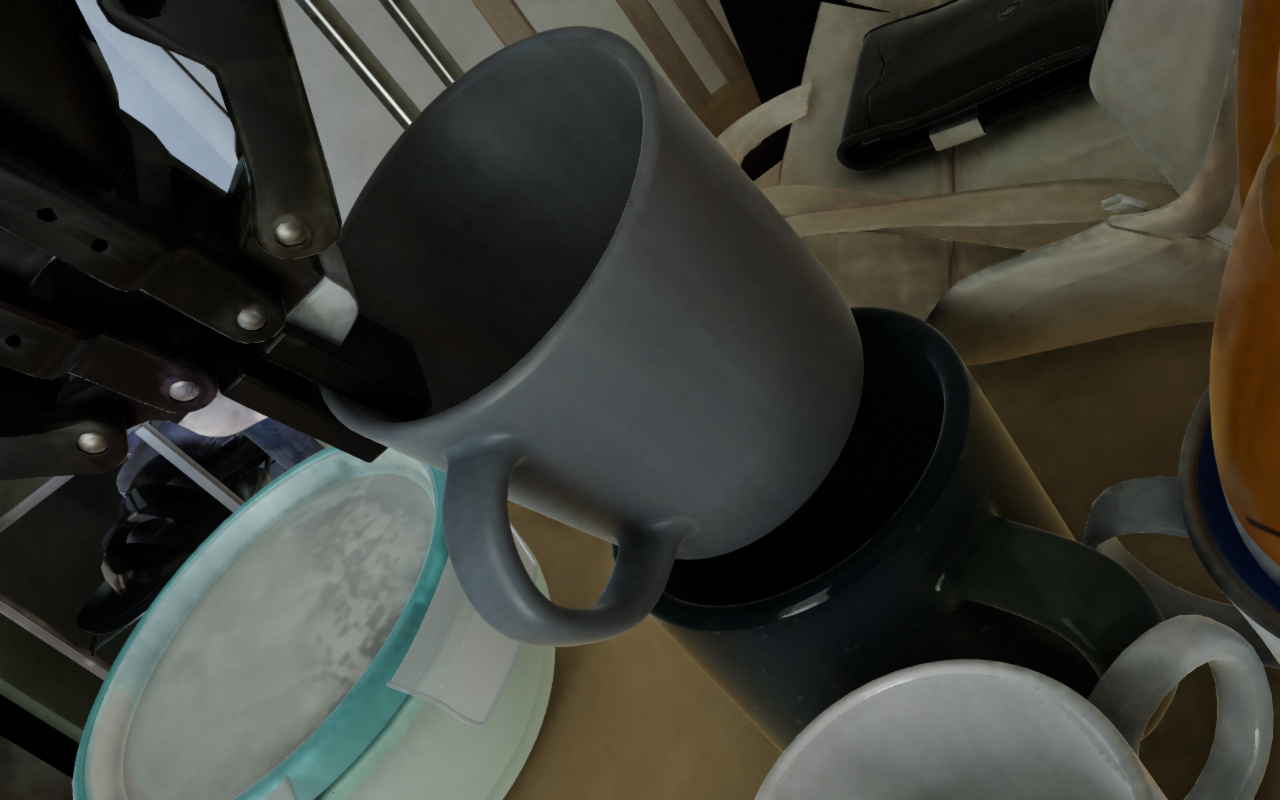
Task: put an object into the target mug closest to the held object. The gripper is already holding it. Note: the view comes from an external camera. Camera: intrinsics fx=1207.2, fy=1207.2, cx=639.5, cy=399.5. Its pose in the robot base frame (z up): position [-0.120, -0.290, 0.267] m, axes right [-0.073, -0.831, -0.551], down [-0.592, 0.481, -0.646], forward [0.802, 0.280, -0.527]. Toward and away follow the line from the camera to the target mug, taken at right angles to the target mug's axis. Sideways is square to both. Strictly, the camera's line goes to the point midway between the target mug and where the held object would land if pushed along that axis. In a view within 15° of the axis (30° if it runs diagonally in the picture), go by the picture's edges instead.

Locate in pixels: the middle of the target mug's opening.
[773, 450]

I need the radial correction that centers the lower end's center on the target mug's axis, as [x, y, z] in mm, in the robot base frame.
[-4.3, -4.5, 0.0]

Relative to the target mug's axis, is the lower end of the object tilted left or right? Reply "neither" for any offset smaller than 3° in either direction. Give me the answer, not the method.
right

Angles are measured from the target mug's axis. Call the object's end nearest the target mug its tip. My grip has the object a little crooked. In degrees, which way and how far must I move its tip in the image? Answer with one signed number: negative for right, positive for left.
10°

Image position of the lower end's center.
[722, 408]

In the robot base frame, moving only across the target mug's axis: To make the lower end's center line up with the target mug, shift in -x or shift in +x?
-x

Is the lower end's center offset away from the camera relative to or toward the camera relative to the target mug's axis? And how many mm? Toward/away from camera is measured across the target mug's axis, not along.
away, 5.4 mm

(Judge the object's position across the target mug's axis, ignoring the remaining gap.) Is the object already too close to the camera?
No

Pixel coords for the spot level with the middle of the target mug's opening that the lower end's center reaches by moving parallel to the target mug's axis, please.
[754, 448]

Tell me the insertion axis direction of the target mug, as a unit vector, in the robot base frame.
[0.00, 0.00, -1.00]

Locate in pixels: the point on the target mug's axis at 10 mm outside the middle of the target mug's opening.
[752, 423]

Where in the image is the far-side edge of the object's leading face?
[653, 328]

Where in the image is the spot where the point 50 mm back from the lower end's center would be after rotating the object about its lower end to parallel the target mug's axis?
[600, 256]

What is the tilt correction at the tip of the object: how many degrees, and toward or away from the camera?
12° toward the camera

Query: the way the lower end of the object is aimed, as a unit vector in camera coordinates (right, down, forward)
[0.62, 0.42, 0.67]

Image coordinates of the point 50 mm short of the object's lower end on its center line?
[583, 306]

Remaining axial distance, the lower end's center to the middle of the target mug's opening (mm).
14.9 mm
